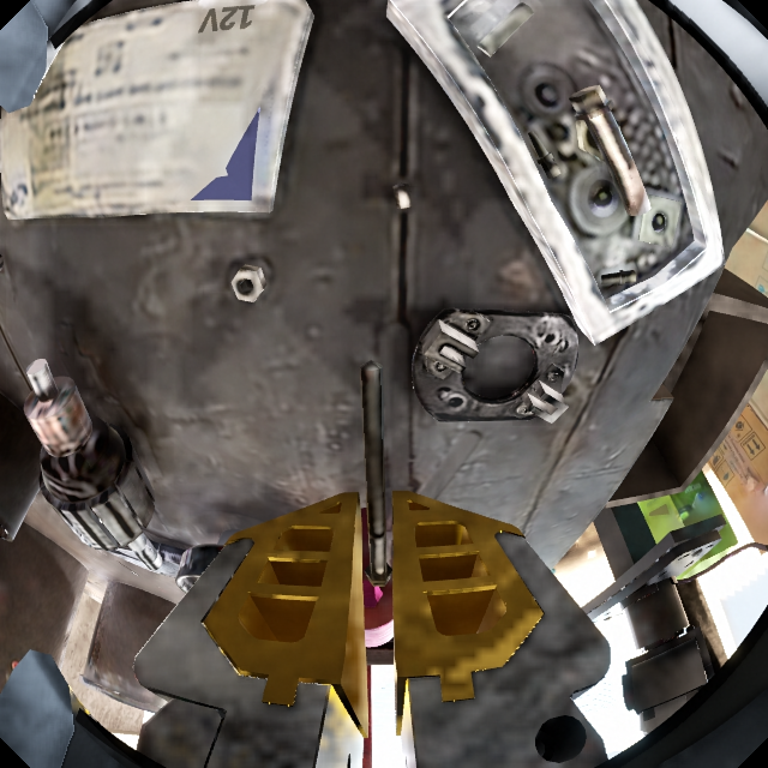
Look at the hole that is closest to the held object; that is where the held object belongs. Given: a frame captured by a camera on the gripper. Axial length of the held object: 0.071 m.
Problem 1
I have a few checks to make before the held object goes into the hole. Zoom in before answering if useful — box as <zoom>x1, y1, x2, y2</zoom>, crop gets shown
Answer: <zoom>300, 470, 450, 620</zoom>
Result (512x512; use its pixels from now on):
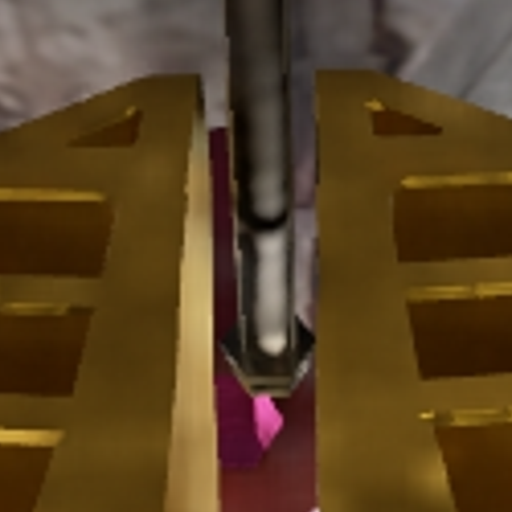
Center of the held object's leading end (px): (270, 370)
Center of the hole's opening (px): (225, 420)
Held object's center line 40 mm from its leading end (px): (255, 37)
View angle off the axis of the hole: 19°
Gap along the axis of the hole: 10.2 mm
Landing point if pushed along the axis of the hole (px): (270, 405)
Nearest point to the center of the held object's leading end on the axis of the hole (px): (222, 387)
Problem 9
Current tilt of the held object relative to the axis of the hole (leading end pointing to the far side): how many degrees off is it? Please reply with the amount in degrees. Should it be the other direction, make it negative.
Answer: -16
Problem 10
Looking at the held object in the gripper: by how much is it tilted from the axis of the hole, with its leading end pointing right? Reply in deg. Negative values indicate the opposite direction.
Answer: 0
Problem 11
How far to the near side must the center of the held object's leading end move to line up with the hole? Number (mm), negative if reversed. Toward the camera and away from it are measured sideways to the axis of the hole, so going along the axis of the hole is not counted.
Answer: 1.4
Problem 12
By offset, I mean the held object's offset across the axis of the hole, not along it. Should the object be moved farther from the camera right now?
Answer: No
